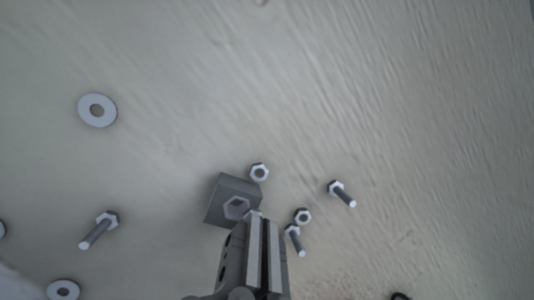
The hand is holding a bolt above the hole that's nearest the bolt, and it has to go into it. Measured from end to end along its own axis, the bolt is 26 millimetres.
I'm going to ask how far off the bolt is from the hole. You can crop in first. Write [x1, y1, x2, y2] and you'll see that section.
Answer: [210, 170, 310, 270]
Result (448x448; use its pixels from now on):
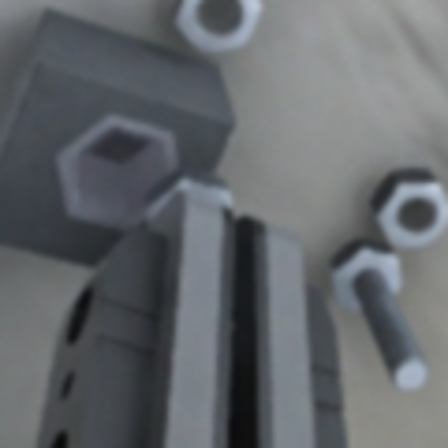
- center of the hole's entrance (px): [120, 174]
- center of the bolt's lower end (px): [186, 205]
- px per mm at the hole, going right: 7.2
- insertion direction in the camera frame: [-0.17, -0.26, 0.95]
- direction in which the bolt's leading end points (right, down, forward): [-0.20, -0.26, 0.94]
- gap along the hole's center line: 2 mm
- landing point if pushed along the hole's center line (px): [185, 198]
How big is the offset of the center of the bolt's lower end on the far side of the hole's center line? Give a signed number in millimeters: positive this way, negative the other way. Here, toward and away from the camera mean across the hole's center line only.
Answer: +6
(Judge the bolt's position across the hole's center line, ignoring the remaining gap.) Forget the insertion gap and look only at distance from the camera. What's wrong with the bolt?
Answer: Too far from the camera.
